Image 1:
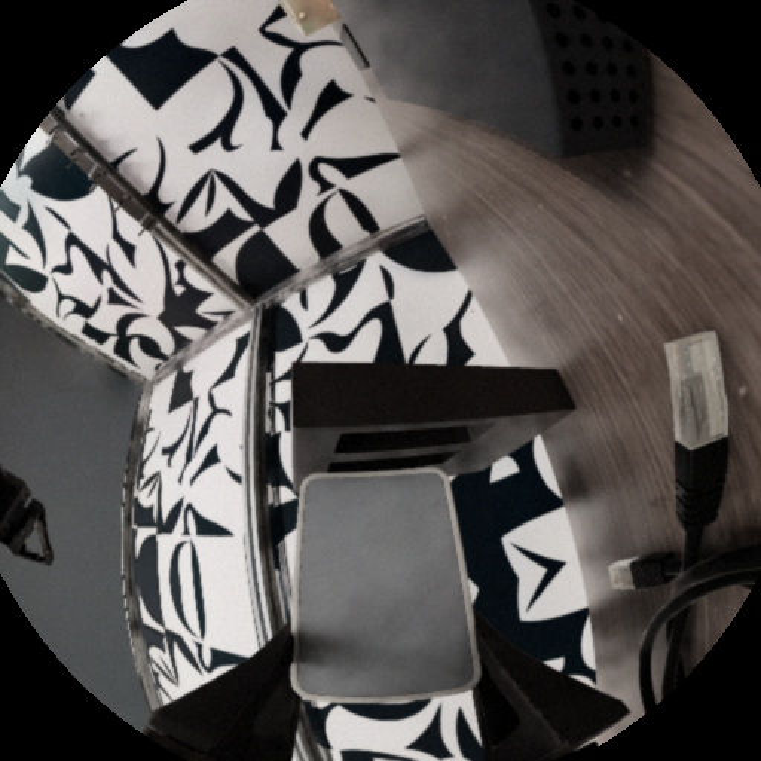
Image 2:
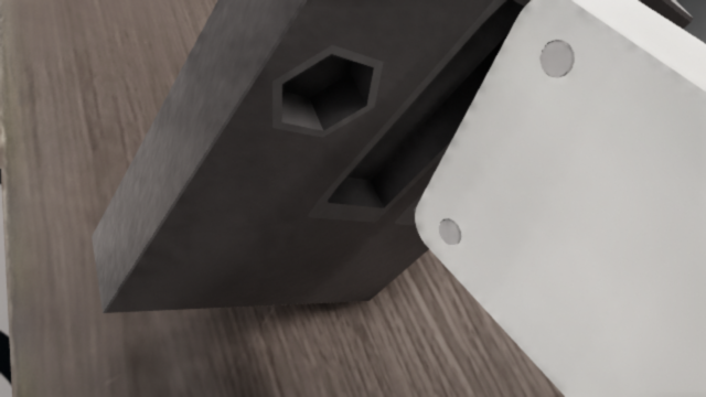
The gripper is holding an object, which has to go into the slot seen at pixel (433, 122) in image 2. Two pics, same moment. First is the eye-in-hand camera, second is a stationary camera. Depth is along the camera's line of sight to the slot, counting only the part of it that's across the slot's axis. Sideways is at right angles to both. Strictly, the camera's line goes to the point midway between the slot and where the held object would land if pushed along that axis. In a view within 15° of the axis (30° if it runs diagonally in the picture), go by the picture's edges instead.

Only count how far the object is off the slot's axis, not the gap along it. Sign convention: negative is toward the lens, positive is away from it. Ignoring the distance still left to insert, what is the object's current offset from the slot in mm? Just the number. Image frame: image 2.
-3.7

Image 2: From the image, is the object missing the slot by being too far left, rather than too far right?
No

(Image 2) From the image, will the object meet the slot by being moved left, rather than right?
Yes

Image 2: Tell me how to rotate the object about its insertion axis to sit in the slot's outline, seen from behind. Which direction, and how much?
Clockwise, 15 degrees

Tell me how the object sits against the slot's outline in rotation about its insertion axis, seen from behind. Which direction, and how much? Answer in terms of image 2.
Counterclockwise, 15 degrees

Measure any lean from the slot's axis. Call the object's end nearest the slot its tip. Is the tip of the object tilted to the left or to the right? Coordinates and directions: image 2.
The tip is tilted to the left.
